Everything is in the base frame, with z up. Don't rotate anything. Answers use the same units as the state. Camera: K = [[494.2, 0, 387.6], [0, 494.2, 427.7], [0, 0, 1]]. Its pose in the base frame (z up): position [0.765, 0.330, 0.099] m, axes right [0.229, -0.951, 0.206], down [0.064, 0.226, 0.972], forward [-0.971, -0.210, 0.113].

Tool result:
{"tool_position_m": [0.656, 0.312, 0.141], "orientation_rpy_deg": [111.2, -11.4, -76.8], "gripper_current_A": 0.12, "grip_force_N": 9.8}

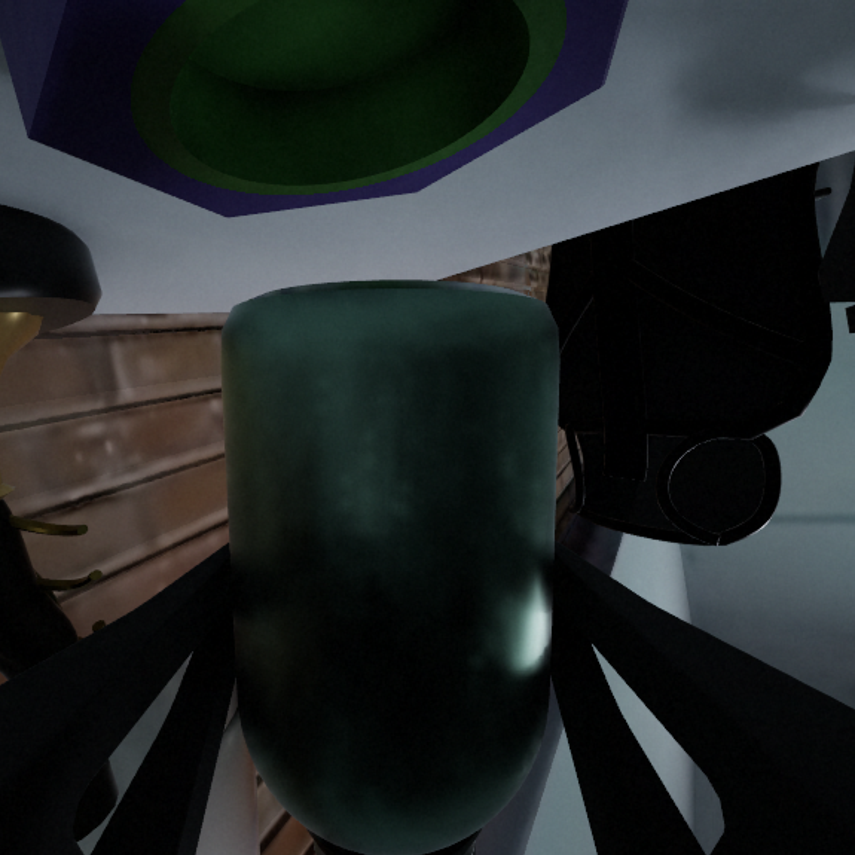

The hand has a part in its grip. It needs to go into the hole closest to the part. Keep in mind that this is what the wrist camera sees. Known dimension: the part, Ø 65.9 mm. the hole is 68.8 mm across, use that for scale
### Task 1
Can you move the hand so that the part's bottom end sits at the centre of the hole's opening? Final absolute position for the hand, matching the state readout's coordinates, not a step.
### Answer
[0.653, 0.311, 0.103]
